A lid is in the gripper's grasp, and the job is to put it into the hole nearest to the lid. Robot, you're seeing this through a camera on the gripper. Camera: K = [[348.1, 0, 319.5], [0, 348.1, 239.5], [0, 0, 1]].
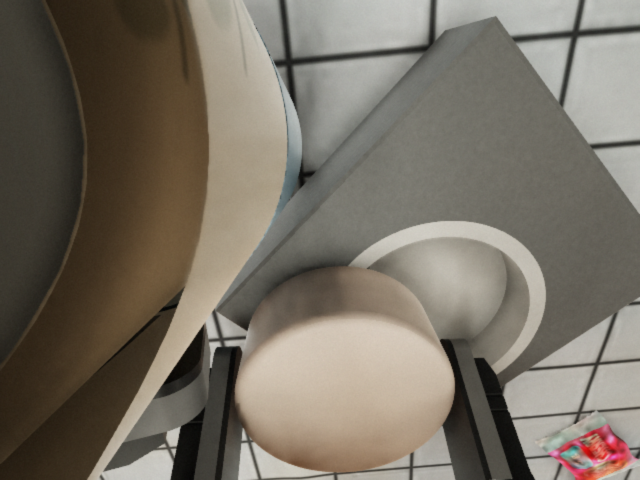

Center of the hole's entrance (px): [432, 322]
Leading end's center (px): [338, 344]
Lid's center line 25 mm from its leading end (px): [345, 405]
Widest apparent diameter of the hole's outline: 195 px
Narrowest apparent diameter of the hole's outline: 147 px
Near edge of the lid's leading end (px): [310, 269]
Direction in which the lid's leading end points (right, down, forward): [-0.03, -0.43, 0.90]
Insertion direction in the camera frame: [-0.03, -0.44, 0.90]
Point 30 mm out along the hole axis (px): [468, 394]
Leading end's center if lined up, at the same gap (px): [434, 326]
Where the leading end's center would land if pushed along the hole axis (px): [338, 339]
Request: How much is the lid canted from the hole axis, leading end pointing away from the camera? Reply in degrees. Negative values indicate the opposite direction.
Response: 1
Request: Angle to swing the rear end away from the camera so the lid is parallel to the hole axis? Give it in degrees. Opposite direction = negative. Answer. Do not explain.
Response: 1
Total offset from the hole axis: 33.9 mm
